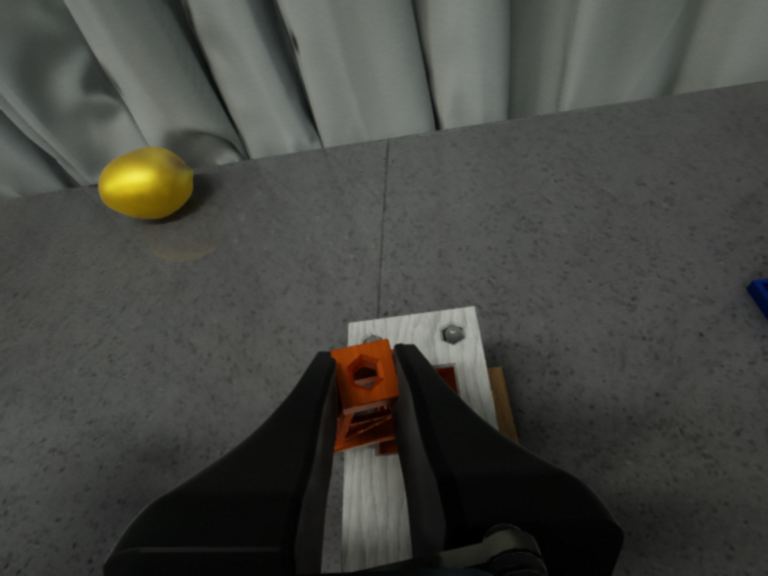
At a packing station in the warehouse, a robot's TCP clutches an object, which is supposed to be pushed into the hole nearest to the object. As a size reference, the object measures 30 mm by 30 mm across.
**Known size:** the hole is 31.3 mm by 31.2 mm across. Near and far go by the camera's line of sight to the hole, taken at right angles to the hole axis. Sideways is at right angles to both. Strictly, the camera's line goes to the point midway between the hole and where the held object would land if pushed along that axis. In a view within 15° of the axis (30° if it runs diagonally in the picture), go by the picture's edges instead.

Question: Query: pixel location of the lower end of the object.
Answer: [365, 402]
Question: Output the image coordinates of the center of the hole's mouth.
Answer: [417, 407]
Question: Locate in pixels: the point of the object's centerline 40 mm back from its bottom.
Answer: [365, 373]
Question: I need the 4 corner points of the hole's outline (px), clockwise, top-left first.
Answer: [375, 373], [454, 363], [466, 447], [376, 454]
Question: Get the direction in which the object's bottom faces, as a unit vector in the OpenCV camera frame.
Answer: [-0.05, 0.45, 0.89]
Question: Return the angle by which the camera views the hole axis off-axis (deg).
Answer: 22°
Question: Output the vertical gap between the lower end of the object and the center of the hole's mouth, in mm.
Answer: 8.4 mm
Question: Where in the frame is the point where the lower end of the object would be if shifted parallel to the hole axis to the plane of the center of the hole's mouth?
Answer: [370, 410]
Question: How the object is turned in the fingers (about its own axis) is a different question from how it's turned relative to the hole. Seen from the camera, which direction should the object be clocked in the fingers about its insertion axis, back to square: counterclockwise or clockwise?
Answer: clockwise
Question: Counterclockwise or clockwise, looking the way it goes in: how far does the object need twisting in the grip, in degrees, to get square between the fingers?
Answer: clockwise, 11 degrees
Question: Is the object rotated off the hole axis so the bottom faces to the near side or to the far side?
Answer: far side
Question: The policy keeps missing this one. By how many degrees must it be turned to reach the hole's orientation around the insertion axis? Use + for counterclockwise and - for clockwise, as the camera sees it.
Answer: -11°
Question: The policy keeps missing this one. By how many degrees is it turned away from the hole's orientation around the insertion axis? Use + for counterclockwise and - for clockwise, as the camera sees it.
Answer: 11°
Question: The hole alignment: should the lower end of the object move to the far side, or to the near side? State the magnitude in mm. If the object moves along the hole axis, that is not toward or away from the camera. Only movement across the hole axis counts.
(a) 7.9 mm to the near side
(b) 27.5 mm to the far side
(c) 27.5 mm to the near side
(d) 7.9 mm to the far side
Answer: a
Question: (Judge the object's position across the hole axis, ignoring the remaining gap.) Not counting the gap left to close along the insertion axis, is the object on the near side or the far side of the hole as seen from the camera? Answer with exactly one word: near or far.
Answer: far
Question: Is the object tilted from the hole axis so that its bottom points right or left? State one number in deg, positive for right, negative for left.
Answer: -8
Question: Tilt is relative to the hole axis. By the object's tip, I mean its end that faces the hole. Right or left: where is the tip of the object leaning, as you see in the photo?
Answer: left
